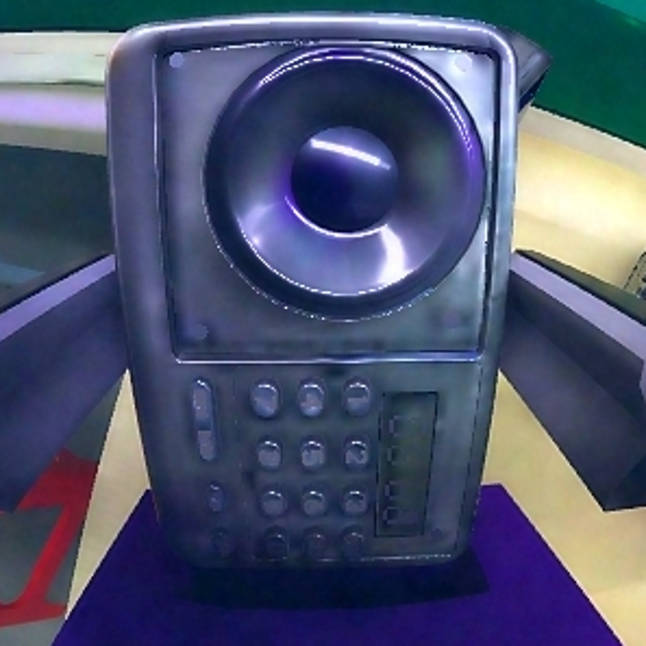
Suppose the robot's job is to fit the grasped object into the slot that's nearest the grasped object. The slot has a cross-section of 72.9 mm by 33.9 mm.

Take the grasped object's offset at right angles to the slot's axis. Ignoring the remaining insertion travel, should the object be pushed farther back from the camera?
No.
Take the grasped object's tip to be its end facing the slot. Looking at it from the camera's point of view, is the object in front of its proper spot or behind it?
behind
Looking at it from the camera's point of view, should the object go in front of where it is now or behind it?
front
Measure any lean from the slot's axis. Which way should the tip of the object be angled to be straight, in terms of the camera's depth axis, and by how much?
Toward the camera, 10°
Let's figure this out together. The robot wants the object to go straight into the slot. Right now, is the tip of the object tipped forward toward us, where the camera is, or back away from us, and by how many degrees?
Back away from us, 10 degrees.
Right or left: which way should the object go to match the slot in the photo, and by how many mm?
Right, 3 mm
